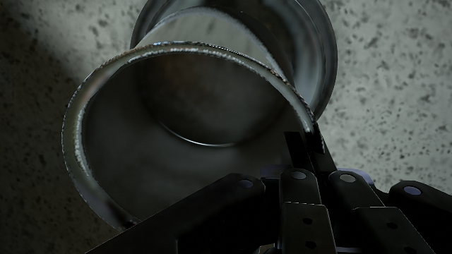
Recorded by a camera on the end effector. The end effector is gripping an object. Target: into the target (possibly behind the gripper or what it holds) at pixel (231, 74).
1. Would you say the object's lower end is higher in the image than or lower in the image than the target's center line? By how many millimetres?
lower, 2.6 mm
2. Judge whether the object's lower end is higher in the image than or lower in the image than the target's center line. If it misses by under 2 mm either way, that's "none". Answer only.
lower
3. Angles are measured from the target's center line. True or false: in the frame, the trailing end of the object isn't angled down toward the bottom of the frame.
False
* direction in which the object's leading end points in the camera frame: [0.08, -0.52, 0.85]
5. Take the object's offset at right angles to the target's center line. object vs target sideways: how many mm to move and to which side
10.9 mm, right
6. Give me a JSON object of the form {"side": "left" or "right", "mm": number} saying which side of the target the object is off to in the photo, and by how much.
{"side": "left", "mm": 10.9}
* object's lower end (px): (212,82)
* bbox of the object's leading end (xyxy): [137, 5, 289, 145]
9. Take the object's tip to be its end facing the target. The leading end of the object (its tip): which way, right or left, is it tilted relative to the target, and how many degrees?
Right, 3°
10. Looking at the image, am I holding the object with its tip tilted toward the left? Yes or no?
No
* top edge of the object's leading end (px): (209,5)
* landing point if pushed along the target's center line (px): (213,78)
